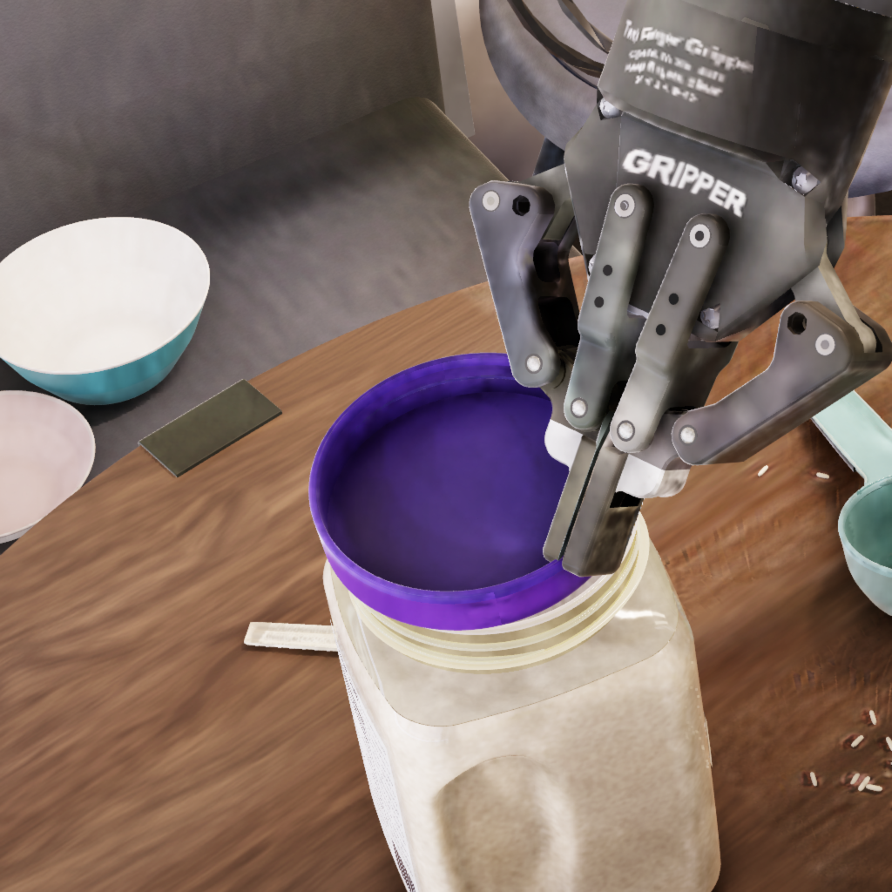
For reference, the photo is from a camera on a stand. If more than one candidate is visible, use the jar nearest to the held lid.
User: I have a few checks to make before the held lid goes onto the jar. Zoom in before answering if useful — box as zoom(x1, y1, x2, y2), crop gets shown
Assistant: zoom(240, 290, 780, 830)
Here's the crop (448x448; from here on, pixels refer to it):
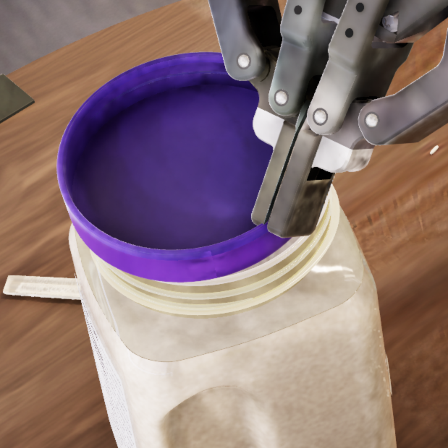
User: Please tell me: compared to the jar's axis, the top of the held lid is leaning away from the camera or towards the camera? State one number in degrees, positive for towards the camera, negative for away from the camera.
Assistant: +4
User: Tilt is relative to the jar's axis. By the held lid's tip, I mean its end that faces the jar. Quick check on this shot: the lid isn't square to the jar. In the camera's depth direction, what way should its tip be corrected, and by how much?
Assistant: Toward the camera, 4°
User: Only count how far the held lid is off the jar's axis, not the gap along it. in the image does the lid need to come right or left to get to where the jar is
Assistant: right
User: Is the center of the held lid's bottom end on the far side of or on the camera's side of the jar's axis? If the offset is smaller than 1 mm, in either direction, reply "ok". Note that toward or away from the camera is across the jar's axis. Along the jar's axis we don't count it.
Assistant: Camera's side
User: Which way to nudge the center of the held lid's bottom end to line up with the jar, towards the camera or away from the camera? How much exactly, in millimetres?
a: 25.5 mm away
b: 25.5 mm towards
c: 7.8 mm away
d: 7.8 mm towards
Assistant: c
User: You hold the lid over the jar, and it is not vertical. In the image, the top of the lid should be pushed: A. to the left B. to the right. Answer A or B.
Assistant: B
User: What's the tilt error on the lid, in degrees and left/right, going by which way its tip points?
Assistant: 2° right
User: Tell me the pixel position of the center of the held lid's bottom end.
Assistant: x=194, y=181
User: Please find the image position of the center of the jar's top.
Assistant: x=207, y=191
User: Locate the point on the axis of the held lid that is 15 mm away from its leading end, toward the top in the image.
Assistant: x=188, y=152
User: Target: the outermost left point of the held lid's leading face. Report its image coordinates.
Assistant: x=65, y=207
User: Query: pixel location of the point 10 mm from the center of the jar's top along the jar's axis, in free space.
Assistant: x=203, y=171
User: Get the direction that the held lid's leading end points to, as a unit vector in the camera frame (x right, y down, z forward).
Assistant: [0.16, 0.67, 0.72]
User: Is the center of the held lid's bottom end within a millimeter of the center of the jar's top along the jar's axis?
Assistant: No
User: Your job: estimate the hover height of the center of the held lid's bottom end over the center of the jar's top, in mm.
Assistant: 13.8 mm
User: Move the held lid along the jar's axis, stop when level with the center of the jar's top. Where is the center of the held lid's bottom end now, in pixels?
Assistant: x=199, y=208
